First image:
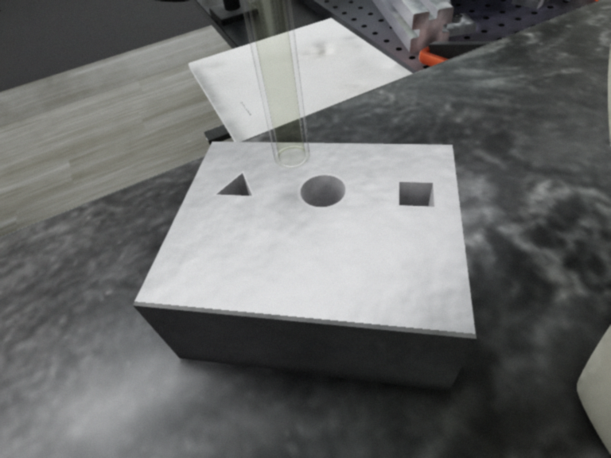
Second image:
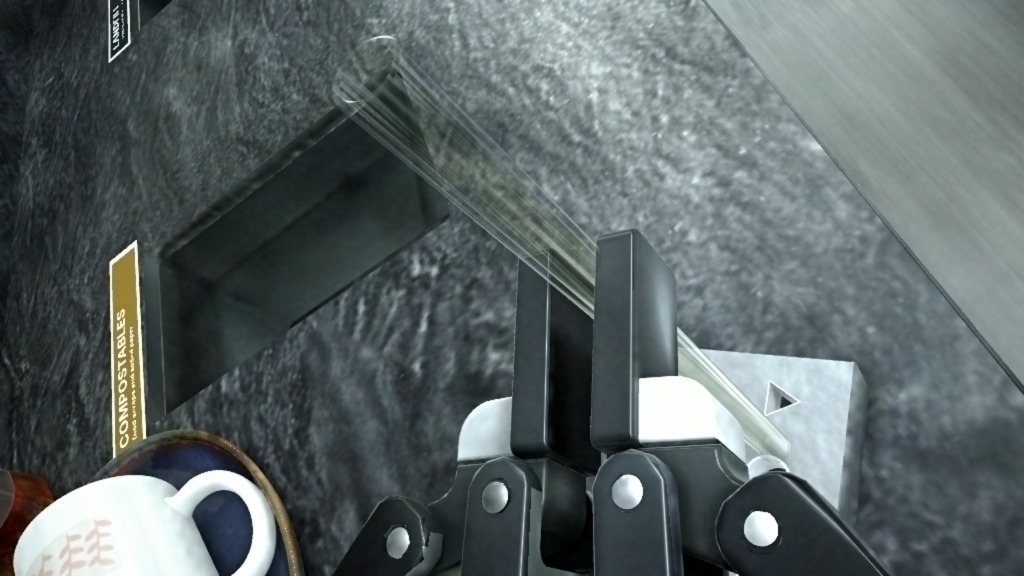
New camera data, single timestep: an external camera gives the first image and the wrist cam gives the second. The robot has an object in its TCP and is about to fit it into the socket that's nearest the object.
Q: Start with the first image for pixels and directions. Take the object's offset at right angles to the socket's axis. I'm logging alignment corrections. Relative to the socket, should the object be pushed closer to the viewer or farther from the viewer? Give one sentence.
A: It should be pushed closer to the viewer.
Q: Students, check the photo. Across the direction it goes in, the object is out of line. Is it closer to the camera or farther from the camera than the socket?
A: Farther
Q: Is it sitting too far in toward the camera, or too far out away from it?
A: Too far out away from it
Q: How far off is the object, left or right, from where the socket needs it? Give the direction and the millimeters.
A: 7.7 mm left
